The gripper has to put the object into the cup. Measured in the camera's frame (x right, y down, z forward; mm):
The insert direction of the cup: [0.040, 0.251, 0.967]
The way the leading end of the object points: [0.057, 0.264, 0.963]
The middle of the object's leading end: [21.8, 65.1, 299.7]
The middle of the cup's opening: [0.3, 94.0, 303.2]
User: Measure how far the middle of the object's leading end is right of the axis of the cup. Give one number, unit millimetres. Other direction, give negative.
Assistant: 21.9
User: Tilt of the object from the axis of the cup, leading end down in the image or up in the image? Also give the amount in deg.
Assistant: 1° down
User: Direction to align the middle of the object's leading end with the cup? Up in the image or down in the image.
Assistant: down
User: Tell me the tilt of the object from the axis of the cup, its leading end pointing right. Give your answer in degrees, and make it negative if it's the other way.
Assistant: 1
